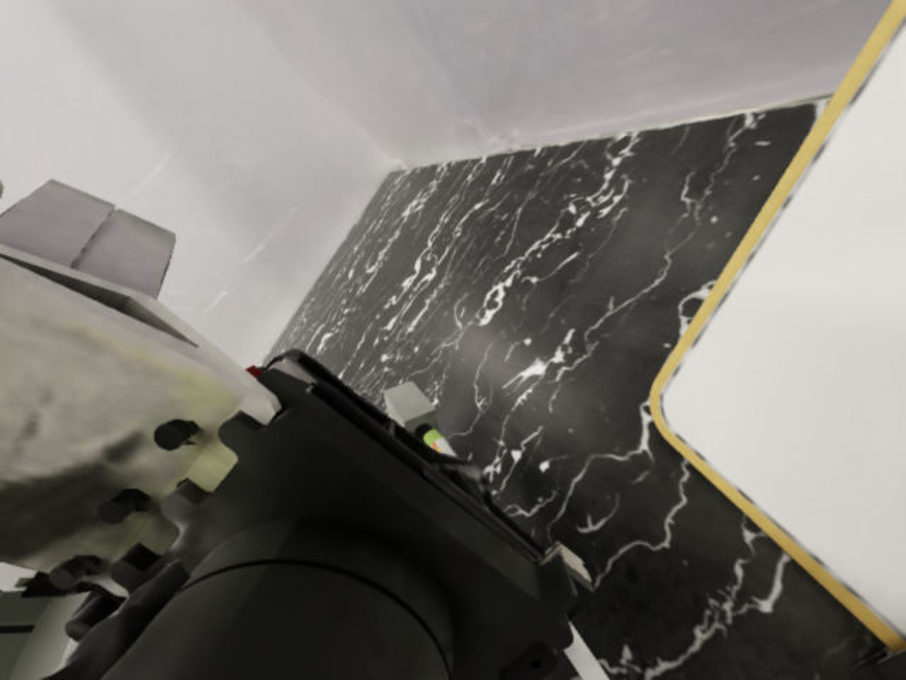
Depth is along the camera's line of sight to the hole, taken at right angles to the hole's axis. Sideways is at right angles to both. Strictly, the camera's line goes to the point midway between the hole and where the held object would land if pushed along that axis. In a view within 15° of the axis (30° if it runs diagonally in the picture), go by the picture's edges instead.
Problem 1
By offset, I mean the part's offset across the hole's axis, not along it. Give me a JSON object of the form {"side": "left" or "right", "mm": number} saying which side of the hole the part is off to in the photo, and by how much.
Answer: {"side": "right", "mm": 2.4}

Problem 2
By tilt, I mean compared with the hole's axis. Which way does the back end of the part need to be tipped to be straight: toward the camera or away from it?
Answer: The back end needs to be tipped toward the camera.
